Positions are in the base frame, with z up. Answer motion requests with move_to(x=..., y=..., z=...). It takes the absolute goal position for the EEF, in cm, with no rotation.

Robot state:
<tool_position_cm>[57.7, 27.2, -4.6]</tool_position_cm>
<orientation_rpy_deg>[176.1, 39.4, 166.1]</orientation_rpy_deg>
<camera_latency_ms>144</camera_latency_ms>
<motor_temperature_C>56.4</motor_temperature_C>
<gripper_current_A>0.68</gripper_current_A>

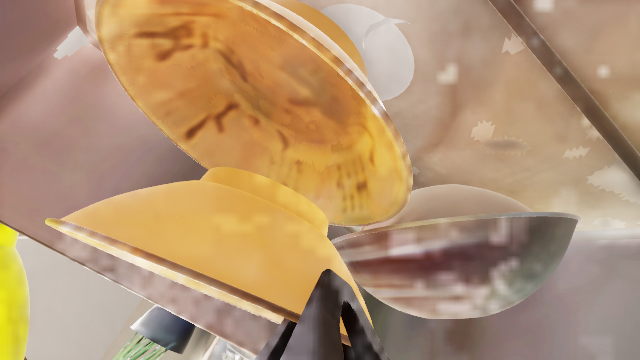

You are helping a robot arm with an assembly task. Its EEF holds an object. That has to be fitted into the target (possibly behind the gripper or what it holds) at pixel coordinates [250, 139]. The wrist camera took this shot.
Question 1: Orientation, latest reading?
[176.1, 39.4, 166.1]
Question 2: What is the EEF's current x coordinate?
57.7
